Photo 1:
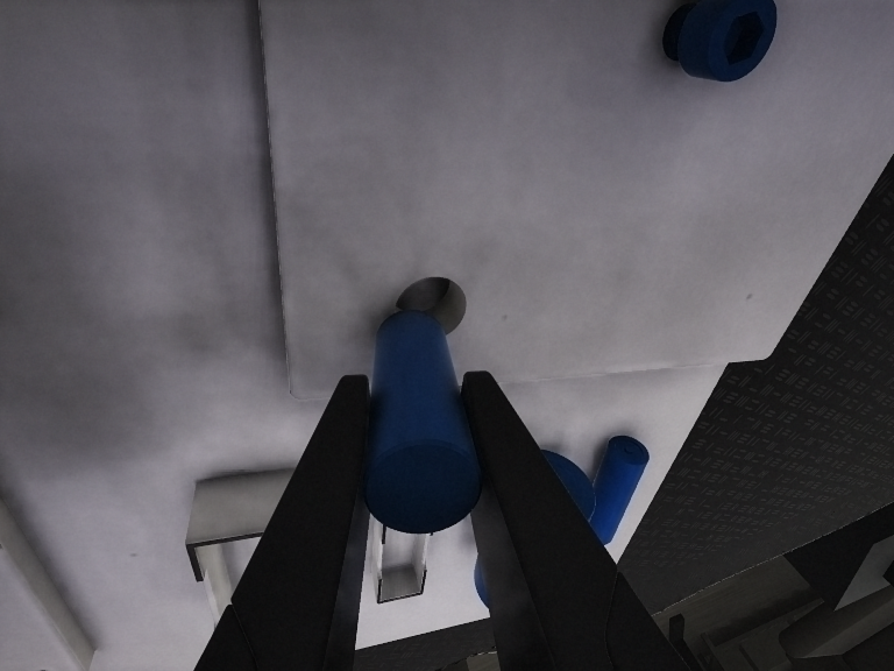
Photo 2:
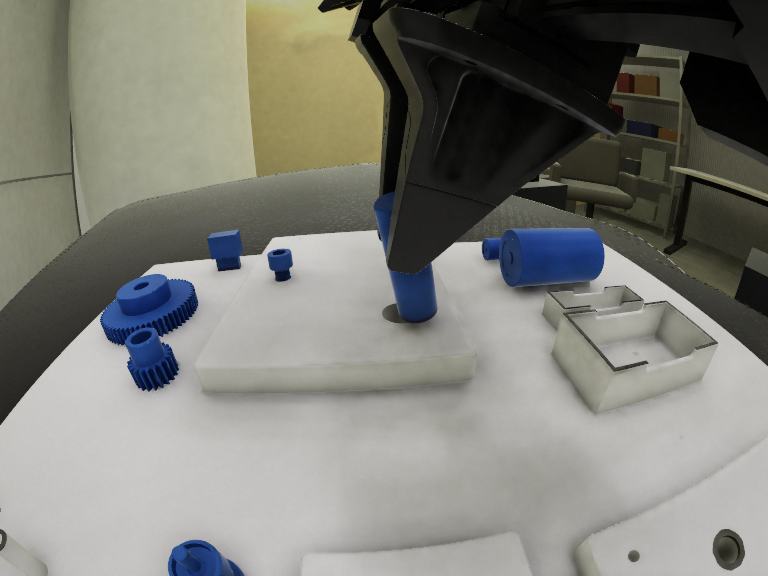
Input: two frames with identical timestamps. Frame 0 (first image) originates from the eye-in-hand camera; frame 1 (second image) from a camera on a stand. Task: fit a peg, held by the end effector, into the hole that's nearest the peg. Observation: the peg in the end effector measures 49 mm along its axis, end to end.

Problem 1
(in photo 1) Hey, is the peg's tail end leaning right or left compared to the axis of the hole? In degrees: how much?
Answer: Left, 6 degrees

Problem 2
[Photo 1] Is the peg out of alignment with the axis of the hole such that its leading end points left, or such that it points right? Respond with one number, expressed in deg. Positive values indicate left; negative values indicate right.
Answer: -6

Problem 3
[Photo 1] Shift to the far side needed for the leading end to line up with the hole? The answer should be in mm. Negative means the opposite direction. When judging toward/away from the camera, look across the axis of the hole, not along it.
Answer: -3.4

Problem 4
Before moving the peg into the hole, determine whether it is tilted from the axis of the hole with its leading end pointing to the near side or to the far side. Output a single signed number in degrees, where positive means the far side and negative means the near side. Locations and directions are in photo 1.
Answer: +14

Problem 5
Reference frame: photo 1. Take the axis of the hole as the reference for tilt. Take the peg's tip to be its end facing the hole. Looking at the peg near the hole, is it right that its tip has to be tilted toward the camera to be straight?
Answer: Yes

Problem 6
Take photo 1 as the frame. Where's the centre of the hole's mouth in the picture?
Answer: [431, 310]

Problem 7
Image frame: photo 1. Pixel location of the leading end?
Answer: [410, 341]

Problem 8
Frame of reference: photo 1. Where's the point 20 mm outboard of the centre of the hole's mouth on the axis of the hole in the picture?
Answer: [456, 362]

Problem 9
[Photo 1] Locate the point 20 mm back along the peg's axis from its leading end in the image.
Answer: [414, 384]

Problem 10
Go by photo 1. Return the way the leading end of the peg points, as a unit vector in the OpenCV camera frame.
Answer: [-0.10, -0.39, 0.91]

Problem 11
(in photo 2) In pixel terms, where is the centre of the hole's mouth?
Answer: [402, 312]

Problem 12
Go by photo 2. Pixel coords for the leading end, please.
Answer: [418, 310]

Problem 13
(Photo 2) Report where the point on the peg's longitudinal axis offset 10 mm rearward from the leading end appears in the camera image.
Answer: [414, 291]

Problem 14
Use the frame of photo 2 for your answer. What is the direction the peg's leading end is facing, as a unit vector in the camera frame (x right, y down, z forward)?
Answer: [0.20, 0.77, 0.61]

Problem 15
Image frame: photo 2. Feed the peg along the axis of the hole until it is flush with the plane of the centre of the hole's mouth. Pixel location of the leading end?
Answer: [418, 317]

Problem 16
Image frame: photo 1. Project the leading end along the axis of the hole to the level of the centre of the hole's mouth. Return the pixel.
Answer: [407, 333]
